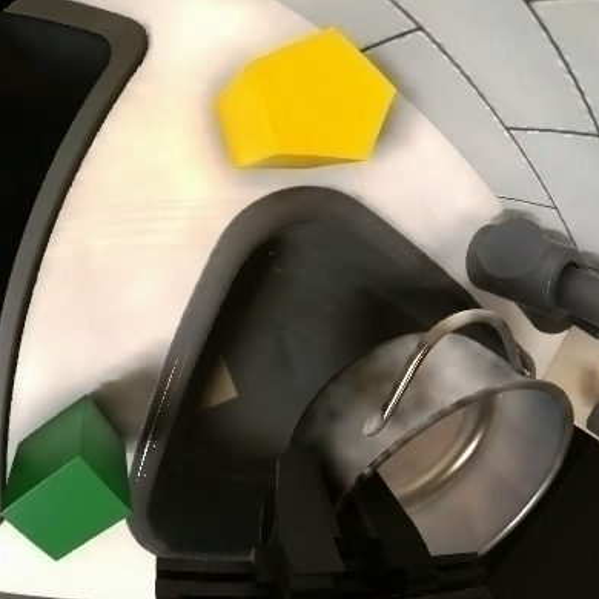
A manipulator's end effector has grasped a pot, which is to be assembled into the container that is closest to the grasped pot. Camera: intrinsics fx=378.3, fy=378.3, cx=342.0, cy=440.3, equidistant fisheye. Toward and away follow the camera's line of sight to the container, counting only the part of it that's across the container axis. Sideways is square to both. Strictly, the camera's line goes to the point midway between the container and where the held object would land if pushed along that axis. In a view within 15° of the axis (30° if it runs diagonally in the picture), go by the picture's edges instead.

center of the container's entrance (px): (387, 447)
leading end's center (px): (395, 433)
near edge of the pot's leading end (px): (336, 377)
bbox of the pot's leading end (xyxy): [297, 339, 477, 504]
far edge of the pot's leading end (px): (434, 470)
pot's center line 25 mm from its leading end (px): (423, 468)
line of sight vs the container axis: 52 degrees
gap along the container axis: 13 mm
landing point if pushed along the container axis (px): (380, 419)
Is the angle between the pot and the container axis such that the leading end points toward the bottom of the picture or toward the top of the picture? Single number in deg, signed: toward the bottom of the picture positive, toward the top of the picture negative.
-8
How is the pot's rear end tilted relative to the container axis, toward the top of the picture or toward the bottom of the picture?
down
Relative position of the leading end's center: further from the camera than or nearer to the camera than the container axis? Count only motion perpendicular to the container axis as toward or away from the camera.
nearer
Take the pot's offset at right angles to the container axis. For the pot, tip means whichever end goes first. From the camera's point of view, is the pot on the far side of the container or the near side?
The near side
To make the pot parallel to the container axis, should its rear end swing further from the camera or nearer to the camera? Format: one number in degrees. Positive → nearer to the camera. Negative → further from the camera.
-1
